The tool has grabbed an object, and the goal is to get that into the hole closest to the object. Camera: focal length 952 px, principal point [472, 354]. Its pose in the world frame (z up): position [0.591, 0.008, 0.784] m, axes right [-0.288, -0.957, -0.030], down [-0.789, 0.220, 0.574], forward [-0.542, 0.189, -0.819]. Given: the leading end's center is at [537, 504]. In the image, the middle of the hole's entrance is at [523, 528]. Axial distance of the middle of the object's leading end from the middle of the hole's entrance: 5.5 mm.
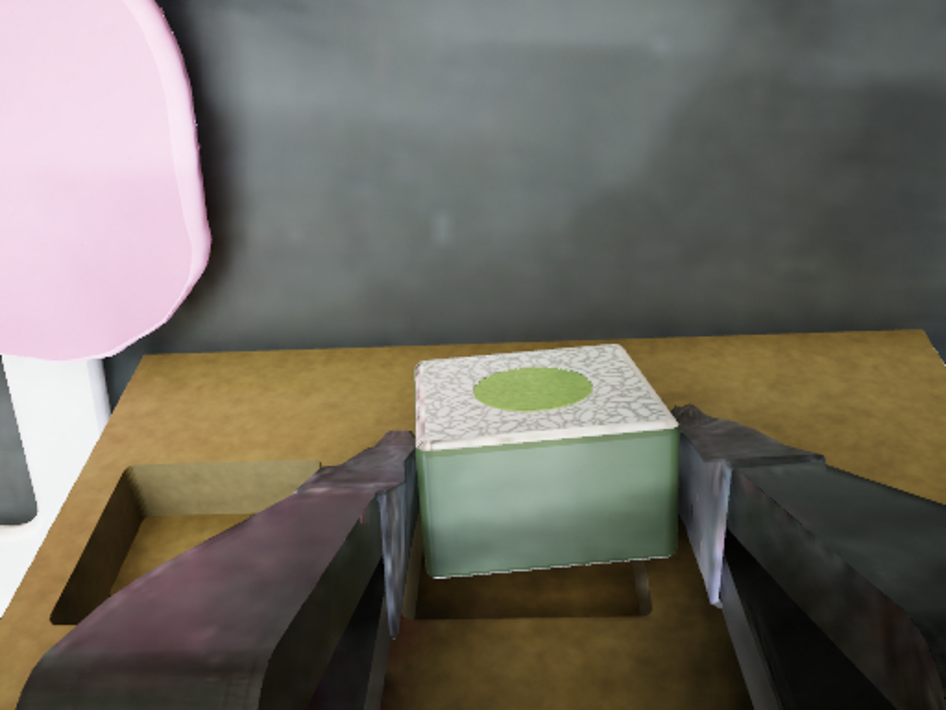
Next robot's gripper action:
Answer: Swing the object's tail end 12 degrees toward the camera, pivoting on its leading end. Twist it 7 degrees clockwise, as seen from its tail end. Move the object 2 mm left. Then push it straight in.
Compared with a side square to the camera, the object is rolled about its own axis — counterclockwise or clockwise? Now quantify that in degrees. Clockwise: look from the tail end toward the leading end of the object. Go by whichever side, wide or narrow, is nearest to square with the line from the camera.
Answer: Counterclockwise, 7 degrees
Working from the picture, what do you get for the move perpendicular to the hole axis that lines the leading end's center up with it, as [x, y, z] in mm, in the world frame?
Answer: [0.5, 2.3, 0.0]
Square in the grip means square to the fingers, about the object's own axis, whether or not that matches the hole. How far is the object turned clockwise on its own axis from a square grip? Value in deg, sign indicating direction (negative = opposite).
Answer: -5
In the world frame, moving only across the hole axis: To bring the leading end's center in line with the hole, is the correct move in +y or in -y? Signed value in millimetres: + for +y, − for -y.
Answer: 2
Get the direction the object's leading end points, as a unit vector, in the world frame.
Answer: [-0.95, 0.22, 0.20]
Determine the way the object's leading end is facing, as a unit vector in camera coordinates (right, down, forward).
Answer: [0.05, 0.92, 0.39]
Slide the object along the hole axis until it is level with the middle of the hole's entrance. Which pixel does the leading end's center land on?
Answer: [537, 528]
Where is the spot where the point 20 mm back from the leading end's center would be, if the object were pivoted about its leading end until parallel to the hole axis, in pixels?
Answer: [534, 409]
